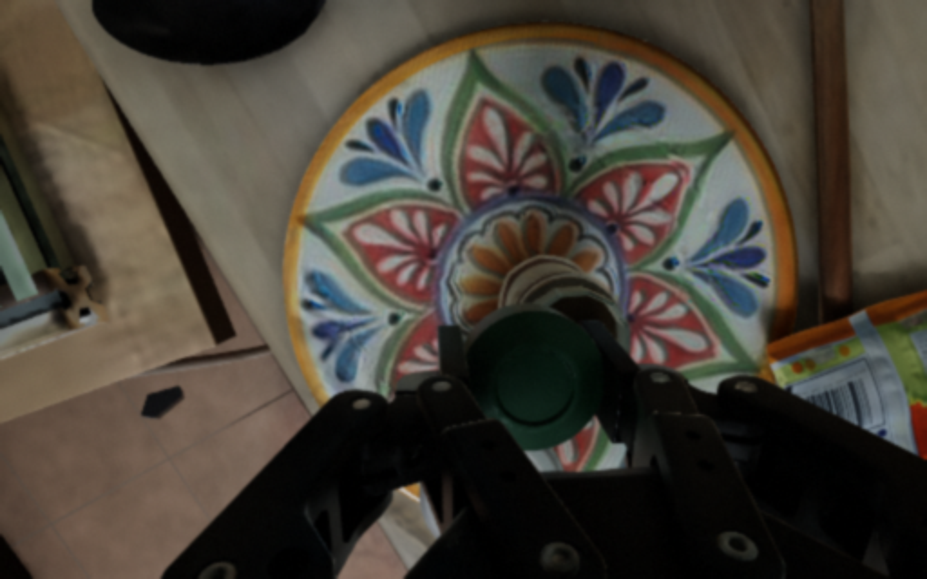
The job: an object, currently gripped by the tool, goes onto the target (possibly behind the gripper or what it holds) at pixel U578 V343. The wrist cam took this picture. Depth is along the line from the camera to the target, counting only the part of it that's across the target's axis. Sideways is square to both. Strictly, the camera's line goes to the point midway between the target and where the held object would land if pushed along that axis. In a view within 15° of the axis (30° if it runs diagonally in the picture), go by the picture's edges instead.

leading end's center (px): (523, 366)
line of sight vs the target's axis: 17°
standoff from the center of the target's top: 10 mm
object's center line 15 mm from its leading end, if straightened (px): (528, 381)
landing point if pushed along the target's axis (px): (521, 357)

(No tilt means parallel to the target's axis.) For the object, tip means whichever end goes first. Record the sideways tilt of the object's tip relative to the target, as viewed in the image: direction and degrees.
Left, 4°

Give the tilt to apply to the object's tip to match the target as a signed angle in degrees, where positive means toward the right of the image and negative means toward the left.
+4°

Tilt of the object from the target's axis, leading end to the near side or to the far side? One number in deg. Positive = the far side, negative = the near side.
-4

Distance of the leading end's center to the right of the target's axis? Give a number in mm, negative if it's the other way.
-18

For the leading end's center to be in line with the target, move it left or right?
right
